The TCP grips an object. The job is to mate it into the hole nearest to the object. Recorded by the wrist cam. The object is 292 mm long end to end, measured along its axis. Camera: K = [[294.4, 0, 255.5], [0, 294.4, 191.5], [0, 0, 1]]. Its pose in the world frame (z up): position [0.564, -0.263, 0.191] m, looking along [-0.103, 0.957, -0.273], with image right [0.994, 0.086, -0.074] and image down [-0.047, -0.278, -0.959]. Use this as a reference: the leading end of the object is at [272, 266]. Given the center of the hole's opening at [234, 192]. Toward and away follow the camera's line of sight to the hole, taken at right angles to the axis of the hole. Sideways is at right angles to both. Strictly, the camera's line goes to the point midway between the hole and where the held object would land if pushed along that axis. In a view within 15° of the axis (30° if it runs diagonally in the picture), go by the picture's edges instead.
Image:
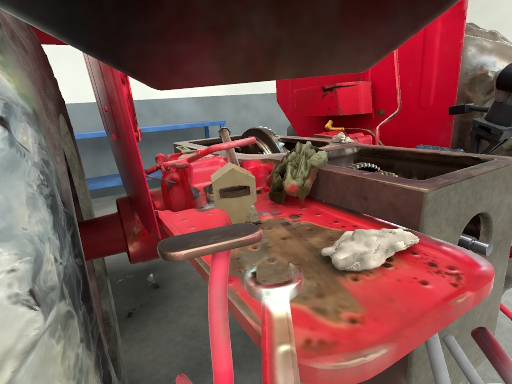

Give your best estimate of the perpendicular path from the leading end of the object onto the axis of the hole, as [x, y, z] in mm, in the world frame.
[-2.3, -0.6, -4.2]
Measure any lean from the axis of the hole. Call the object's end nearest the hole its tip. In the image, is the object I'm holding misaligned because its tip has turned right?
Yes
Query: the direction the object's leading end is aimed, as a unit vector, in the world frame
[-0.07, 1.00, 0.03]
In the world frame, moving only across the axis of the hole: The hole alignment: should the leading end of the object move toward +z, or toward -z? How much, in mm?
4.2 mm -z
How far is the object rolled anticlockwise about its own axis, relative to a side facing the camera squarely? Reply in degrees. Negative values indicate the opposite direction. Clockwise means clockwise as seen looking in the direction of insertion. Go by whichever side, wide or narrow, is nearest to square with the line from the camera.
+0.9
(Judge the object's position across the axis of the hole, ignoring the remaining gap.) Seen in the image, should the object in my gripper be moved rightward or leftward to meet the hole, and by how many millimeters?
Leftward, 3.6 mm
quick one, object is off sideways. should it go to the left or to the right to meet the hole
to the left
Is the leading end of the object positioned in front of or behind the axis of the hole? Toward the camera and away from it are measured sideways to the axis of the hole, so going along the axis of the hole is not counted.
In front
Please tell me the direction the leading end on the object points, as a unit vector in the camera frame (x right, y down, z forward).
[0.02, -0.30, 0.95]
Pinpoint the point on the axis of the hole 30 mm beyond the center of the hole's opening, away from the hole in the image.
[237, 198]
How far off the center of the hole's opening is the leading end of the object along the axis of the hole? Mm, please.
Unclear at this size: roughly 178 to 217 mm. A closer look would settle it.
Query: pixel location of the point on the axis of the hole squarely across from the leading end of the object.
[269, 273]
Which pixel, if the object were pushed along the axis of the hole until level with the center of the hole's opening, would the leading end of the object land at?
[236, 188]
